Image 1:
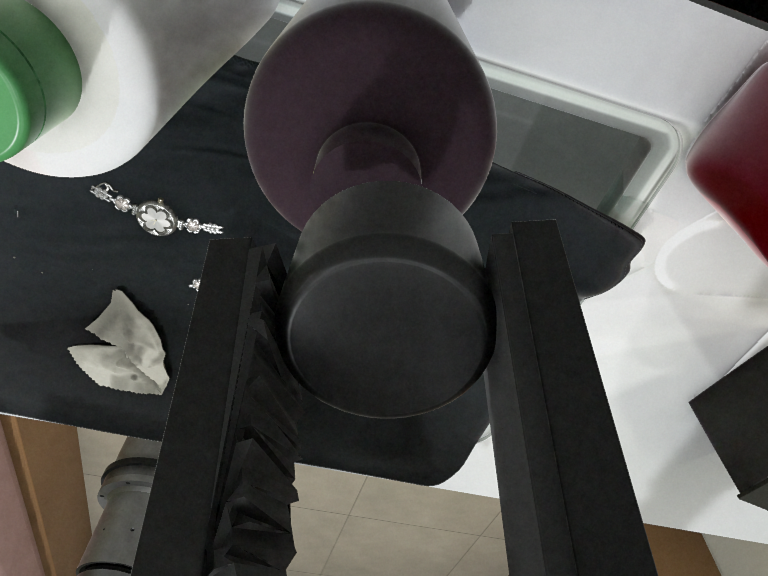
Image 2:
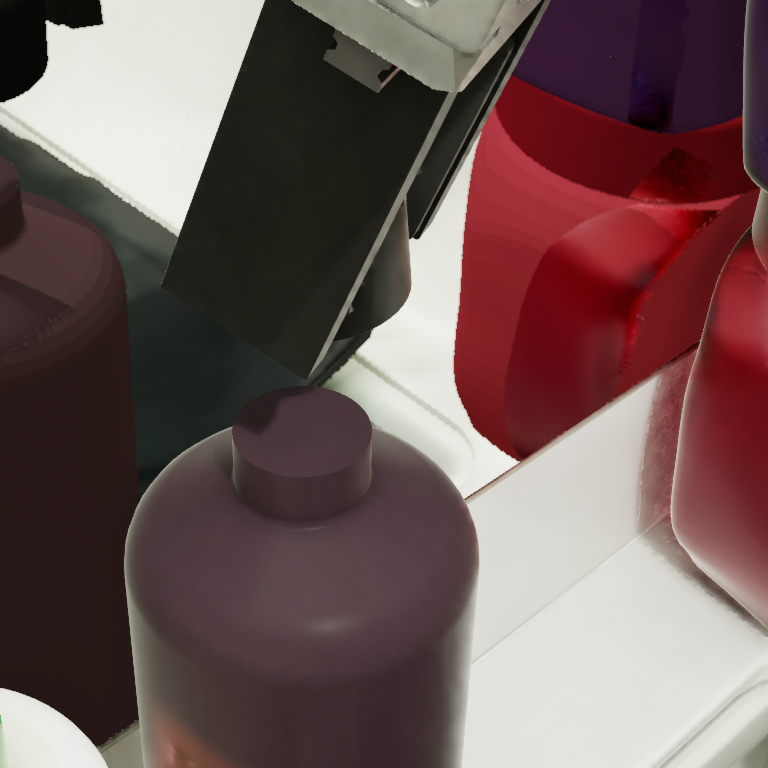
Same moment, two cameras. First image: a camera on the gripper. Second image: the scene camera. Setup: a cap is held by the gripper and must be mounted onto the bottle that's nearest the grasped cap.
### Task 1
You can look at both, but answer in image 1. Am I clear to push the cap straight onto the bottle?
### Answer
Not yet. Swing the cap's rear end 6° to the far side, pivoting on its leading end. Shift the cap 5.1 mm left and 0.6 mm to the far side. Then slide it straight on.
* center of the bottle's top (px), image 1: x=366, y=195
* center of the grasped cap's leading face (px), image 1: x=387, y=266
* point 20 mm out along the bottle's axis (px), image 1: x=362, y=242
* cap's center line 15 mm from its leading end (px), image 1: x=386, y=312
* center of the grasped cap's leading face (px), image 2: x=315, y=289
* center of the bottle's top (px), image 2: x=302, y=429
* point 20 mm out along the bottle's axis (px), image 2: x=302, y=344
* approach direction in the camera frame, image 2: [-0.03, 0.77, 0.63]
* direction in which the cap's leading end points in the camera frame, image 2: [0.06, 0.80, 0.59]
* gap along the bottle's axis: 28.8 mm
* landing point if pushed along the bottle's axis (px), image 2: x=314, y=413
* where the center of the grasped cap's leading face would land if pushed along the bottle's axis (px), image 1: x=388, y=193
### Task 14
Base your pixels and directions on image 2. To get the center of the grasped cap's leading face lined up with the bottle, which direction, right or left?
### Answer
left
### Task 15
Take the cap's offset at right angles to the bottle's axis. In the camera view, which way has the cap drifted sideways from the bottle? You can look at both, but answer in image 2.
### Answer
To the right
